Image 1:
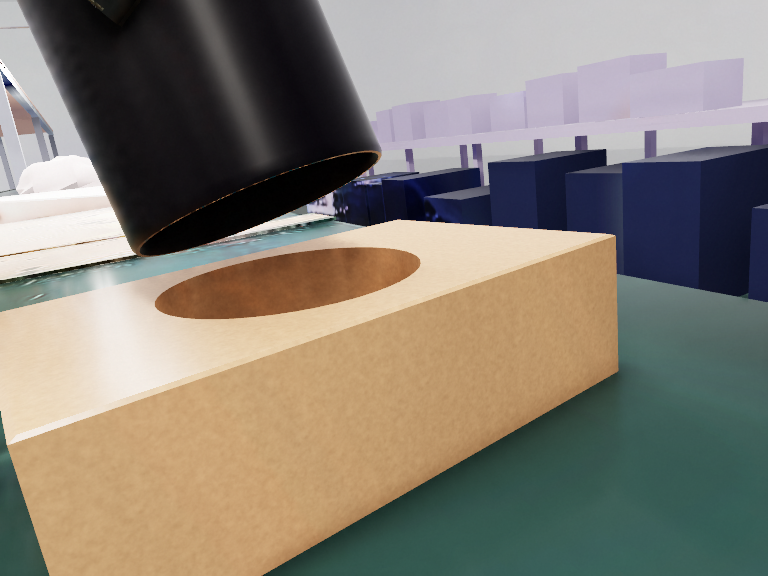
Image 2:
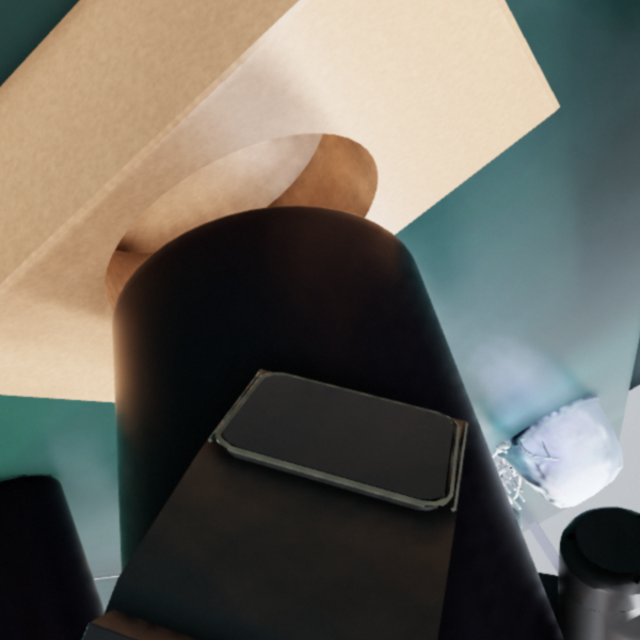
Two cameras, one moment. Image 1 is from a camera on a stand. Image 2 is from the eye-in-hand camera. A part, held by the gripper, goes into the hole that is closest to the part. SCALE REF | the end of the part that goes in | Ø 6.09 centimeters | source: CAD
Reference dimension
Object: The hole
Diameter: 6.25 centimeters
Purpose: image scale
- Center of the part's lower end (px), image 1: (264, 206)
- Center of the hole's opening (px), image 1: (291, 276)
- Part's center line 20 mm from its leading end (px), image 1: (228, 126)
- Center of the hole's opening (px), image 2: (247, 243)
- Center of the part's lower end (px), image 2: (267, 314)
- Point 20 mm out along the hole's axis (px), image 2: (290, 320)
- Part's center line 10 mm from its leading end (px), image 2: (276, 356)
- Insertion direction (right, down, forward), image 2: [-0.43, -0.78, 0.46]
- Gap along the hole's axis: 1.7 cm
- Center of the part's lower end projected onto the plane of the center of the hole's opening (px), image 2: (231, 247)
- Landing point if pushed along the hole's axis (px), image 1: (276, 277)
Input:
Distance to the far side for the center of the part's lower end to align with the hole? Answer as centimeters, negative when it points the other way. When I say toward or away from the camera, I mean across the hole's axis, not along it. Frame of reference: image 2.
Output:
0.1
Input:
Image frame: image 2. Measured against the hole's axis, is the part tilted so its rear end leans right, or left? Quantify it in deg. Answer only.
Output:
13.2° left
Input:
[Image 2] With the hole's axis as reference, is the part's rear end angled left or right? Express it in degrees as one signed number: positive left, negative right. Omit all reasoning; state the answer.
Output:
13.2
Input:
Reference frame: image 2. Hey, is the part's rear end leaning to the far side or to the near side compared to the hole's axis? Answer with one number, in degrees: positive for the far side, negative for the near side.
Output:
-14.4
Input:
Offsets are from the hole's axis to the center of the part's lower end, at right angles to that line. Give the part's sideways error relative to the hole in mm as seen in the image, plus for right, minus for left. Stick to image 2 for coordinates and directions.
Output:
-3 mm
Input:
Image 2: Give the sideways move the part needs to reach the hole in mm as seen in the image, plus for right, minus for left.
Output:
+3 mm
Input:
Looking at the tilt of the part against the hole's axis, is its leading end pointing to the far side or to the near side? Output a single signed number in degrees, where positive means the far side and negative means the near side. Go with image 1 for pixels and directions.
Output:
-13.7
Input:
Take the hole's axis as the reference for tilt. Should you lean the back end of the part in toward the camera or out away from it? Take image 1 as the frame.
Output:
toward
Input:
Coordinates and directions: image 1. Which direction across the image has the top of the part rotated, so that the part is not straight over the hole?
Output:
Left
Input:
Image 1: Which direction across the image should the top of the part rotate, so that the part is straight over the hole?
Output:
Right
